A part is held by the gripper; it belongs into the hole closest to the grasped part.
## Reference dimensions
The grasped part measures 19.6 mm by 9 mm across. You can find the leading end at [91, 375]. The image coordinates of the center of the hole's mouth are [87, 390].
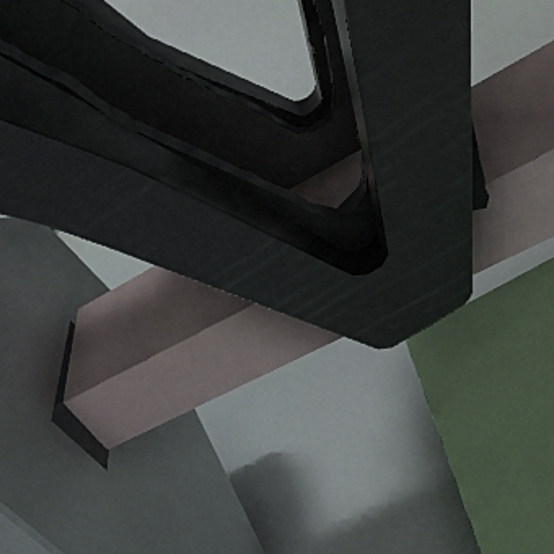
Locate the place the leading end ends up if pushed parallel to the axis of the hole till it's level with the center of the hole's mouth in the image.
[78, 383]
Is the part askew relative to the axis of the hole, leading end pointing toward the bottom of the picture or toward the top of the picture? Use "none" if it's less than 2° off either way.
up
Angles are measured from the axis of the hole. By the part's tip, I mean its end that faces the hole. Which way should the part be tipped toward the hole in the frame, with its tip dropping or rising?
dropping
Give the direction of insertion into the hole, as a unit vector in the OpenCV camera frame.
[-0.75, 0.51, 0.42]
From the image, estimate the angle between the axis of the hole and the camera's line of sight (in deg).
62
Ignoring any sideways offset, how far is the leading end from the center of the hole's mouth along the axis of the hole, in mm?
2 mm
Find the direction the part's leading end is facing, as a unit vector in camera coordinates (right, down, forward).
[-0.81, 0.45, 0.38]
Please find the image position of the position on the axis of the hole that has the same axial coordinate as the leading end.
[100, 382]
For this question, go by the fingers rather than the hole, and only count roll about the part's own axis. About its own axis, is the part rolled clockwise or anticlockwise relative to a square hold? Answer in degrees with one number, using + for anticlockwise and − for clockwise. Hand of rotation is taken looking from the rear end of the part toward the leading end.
-1
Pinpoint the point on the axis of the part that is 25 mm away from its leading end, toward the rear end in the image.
[261, 286]
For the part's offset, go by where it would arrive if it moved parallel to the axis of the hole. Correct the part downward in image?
Yes
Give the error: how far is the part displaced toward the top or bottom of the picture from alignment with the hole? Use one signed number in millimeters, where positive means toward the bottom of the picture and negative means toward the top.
-1 mm
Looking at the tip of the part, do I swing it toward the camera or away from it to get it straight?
Away
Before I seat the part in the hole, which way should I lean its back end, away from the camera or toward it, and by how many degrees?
Toward the camera, by 3 degrees.
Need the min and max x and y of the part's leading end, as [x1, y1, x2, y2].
[62, 308, 115, 450]
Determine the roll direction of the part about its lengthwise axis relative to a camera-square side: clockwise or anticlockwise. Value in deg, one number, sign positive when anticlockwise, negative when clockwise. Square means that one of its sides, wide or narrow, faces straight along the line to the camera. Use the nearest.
31
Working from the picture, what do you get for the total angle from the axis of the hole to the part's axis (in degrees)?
5
